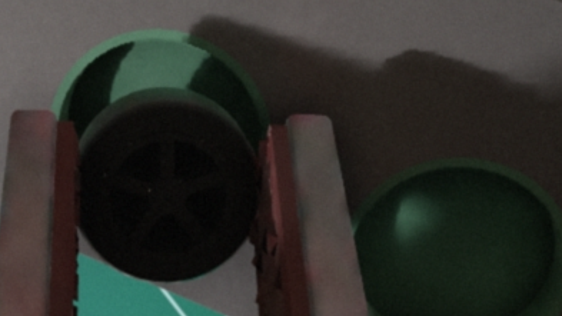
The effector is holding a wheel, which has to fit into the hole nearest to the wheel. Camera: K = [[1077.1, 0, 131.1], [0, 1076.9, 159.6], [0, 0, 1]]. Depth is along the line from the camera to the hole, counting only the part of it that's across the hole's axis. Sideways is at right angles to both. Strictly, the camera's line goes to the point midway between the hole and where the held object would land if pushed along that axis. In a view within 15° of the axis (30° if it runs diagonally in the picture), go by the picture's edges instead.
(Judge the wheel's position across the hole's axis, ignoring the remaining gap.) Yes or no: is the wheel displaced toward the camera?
No
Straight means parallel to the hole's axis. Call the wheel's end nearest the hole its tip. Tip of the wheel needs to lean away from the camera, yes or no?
No
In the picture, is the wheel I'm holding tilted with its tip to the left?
Yes
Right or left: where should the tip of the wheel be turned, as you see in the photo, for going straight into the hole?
right
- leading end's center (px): (162,173)
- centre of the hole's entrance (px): (158,141)
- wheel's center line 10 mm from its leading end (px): (167,194)
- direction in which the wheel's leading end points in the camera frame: [-0.03, -0.25, 0.97]
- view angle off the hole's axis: 18 degrees
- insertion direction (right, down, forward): [0.16, -0.30, 0.94]
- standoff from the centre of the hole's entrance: 4.7 mm
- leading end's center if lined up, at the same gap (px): (153,150)
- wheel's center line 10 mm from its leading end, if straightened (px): (152,197)
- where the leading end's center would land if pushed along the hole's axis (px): (166,163)
